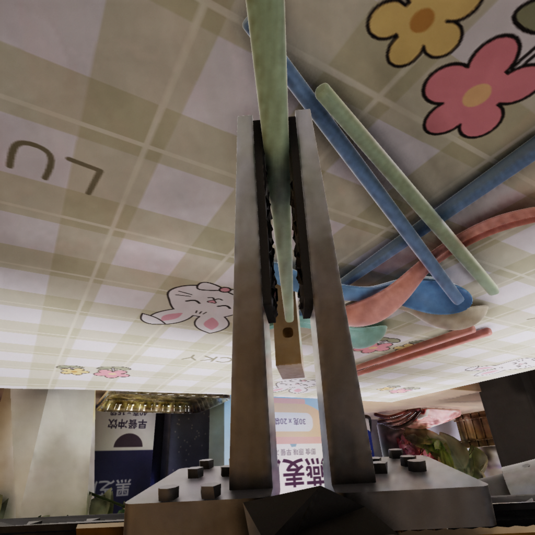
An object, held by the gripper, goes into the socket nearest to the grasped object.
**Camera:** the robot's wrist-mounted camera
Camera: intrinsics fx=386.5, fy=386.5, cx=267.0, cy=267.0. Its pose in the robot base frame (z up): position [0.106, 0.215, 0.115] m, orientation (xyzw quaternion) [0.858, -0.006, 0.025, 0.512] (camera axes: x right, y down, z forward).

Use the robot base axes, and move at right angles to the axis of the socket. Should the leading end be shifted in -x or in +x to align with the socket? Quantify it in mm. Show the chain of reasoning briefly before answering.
Move right ≈ -2.9 mm, along [0.97, 0.15, -0.17]
Move away from the camera ≈ -1.5 mm, along [-0.17, -0.03, -0.99]
x: -2.9 × 0.97 + -1.5 × -0.17 = -2.6 mm
Answer: 2.6 mm -x

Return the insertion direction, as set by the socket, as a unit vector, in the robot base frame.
[0.15, -0.99, 0.00]

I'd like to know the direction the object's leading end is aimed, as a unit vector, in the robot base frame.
[0.09, -1.00, -0.01]

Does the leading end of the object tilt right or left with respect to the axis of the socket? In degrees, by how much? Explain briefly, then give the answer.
Leading end at [289, 318]
50 mm back along its center line: [286, 280]
If it were straight, that would be at [280, 280]
The difference has a component of 6.3 px right
At about 2.19 px/mm, that's 6.3 / 2.19 = 2.9 mm
Its tail end leans asin(2.9 / 50) = 3° that way, so its leading end points left
Answer: 3 degrees left

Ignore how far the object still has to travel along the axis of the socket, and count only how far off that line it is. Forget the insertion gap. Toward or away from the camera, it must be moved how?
Toward the camera

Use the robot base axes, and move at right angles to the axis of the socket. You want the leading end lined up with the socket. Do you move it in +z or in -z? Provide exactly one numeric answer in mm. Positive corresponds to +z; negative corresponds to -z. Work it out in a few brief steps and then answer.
Move right ≈ -2.9 mm, along [0.97, 0.15, -0.17]
Move away from the camera ≈ -1.5 mm, along [-0.17, -0.03, -0.99]
z: -2.9 × -0.17 + -1.5 × -0.99 = 2.0 mm
Answer: +2.0

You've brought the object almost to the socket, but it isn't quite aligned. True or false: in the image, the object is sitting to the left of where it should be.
False

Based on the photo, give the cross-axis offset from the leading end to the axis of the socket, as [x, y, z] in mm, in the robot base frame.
[-2.6, -0.4, 2.0]

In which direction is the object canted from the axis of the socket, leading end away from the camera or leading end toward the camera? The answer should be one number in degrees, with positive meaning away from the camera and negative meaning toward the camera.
+1
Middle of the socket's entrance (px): [287, 332]
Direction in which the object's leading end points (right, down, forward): [0.08, 0.46, 0.88]
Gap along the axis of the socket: 17.7 mm
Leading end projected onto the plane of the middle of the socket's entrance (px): [291, 329]
